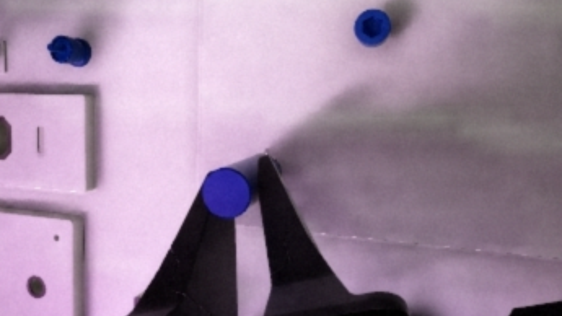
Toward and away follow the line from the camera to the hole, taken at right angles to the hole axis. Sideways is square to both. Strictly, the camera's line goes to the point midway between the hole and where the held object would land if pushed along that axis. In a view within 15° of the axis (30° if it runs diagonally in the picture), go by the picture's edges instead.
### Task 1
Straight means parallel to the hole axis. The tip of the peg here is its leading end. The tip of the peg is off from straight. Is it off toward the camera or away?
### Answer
away
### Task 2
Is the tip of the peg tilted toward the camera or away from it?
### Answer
away
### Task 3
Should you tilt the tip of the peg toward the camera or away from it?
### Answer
toward
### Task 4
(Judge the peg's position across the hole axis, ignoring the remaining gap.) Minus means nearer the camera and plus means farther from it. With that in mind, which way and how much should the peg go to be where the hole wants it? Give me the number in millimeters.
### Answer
+2.3 mm
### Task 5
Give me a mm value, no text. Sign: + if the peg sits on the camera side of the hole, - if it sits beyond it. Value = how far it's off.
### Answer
2.3
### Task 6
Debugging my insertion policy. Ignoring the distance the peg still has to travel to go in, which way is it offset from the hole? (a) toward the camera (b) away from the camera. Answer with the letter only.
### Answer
a
